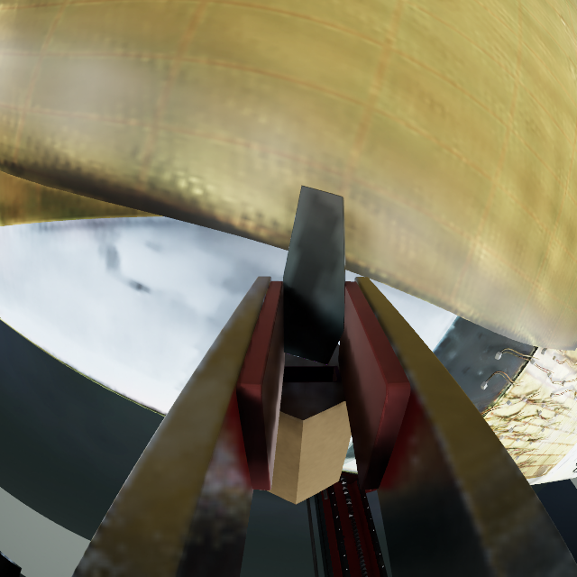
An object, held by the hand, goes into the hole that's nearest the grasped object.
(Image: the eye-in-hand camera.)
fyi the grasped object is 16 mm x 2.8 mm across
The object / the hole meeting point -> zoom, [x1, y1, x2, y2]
[160, 110, 450, 400]
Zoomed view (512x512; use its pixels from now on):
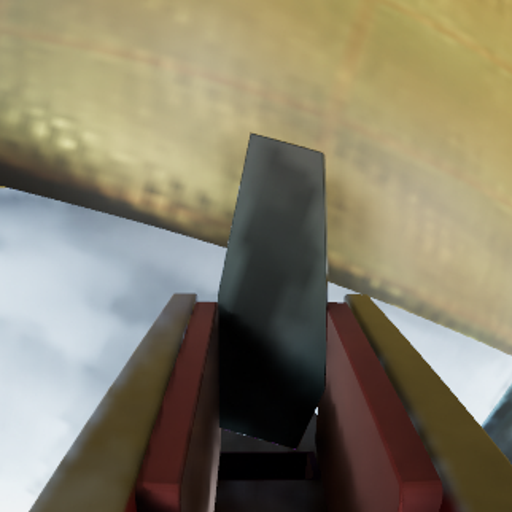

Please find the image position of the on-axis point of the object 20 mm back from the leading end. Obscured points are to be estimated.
[274, 306]

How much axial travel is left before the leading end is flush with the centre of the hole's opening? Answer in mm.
4.5 mm

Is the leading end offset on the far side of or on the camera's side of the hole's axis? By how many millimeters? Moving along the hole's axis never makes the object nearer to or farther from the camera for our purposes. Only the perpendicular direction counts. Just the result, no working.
0.1 mm to the camera's side

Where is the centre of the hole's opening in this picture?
[246, 465]

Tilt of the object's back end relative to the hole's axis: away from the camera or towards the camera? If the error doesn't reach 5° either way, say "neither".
Away

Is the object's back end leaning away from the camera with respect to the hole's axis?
Yes

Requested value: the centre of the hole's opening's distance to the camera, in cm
7.8 cm

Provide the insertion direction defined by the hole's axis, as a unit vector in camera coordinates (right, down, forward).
[-0.02, 0.93, 0.36]

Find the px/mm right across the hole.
6.6

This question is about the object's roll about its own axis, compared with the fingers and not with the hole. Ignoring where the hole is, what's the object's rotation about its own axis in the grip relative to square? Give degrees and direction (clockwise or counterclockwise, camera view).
14° clockwise

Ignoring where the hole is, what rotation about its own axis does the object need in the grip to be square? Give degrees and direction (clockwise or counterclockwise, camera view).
14° counterclockwise

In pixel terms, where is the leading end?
[267, 443]

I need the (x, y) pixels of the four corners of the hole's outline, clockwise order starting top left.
[182, 452], [307, 452], [314, 478], [179, 478]

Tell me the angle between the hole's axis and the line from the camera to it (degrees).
52

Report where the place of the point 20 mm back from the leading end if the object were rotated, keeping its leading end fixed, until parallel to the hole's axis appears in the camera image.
[276, 314]

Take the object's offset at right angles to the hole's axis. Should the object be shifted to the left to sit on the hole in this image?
Yes

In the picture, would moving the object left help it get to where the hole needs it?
Yes

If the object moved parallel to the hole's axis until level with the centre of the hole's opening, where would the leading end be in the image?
[265, 467]

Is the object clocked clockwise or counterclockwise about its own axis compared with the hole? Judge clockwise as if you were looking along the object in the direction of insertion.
Clockwise

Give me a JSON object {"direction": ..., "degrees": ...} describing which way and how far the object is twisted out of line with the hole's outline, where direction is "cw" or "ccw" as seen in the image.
{"direction": "cw", "degrees": 18}

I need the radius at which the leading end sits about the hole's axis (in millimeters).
2.9
